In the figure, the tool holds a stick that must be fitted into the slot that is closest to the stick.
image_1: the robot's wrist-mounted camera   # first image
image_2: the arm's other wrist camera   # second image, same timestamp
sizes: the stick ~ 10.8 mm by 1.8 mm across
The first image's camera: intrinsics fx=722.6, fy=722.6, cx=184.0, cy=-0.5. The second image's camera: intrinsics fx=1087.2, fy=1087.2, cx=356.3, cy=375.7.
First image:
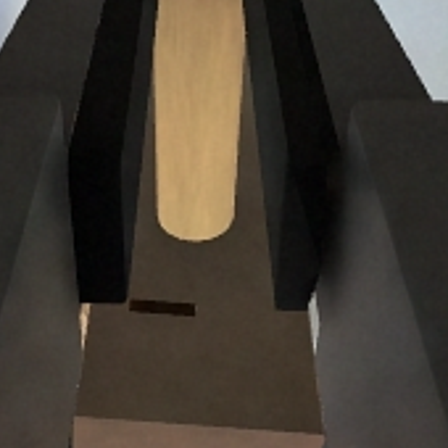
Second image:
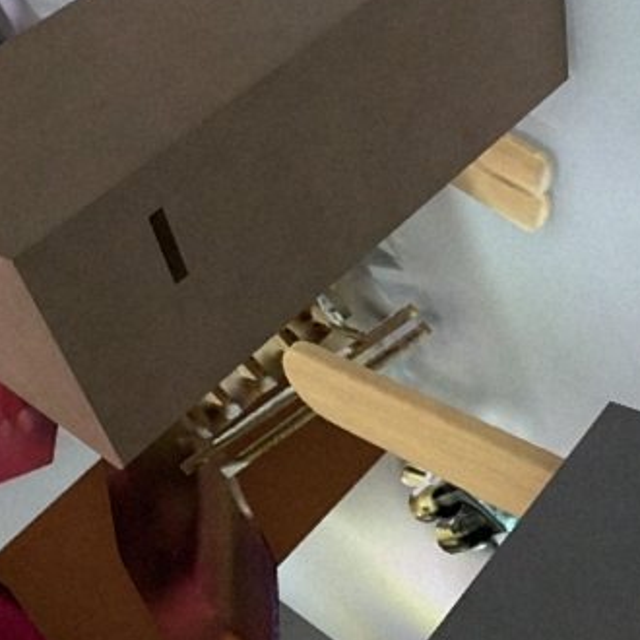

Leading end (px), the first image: (194, 237)
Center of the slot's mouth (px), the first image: (162, 307)
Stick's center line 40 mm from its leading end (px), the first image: (199, 14)
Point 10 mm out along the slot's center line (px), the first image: (167, 272)
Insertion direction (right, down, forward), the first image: [-0.09, 0.82, 0.56]
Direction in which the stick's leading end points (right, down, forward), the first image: [-0.01, 0.83, 0.56]
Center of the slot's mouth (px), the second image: (168, 247)
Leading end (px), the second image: (289, 367)
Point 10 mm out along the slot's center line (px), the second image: (220, 274)
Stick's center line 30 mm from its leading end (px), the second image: (497, 469)
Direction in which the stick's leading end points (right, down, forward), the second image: [-0.71, -0.33, 0.62]
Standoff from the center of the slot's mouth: 26.1 mm
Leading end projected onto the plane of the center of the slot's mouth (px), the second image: (147, 287)
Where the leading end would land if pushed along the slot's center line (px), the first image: (179, 336)
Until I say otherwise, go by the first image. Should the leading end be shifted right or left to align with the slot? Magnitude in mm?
Left, 3.5 mm
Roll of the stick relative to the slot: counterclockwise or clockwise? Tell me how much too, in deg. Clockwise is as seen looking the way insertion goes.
0 degrees
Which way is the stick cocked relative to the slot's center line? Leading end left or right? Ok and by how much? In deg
Right, 5 degrees
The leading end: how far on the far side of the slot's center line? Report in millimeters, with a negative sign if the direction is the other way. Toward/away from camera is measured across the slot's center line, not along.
-4.8
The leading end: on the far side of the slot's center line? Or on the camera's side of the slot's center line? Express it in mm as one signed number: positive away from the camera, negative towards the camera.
-4.8
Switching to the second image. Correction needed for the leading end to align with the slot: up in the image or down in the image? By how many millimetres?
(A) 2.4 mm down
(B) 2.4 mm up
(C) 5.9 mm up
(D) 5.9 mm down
C
